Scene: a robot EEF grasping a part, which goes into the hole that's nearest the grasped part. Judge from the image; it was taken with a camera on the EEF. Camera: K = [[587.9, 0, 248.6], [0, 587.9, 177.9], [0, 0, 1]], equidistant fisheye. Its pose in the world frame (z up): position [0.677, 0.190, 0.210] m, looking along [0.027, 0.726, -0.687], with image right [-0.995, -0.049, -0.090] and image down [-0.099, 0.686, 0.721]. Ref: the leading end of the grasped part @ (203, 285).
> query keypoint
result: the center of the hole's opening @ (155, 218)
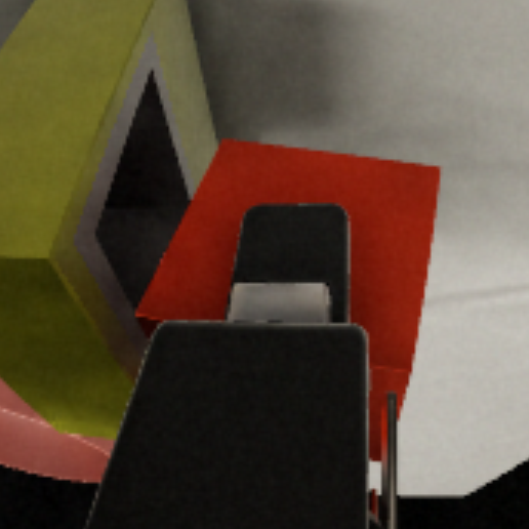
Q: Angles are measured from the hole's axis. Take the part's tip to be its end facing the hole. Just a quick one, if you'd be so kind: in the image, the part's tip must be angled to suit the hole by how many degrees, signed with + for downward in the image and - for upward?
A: +10°
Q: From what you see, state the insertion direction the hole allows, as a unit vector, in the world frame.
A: [0.98, 0.17, 0.00]
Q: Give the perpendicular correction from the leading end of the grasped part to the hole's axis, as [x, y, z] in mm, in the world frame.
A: [2.4, -13.4, -11.1]
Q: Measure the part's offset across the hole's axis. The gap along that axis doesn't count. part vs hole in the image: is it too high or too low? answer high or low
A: low
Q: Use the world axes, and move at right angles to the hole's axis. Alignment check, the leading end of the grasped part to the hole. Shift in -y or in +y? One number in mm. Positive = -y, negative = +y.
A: 13.4
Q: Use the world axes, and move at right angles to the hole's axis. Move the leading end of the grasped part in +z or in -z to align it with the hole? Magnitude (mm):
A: 11.1 mm -z
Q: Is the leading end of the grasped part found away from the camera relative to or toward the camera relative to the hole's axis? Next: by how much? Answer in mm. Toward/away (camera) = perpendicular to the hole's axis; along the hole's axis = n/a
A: Hard to tell from this view: probably between 3.0 mm toward and 8.0 mm away. A closer look or another angle would help.
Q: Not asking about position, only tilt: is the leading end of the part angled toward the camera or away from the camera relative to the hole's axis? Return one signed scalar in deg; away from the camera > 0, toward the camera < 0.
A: 7
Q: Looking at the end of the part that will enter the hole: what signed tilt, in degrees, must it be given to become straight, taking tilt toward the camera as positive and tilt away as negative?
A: 7°
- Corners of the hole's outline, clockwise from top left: (151, 66), (192, 207), (162, 362), (94, 234)
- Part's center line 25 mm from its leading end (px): (298, 304)
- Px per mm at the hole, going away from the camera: 1.2
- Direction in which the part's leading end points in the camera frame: [-0.95, -0.14, 0.29]
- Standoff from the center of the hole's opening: 11.6 mm
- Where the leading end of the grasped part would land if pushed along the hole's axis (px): (160, 284)
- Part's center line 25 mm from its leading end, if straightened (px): (301, 285)
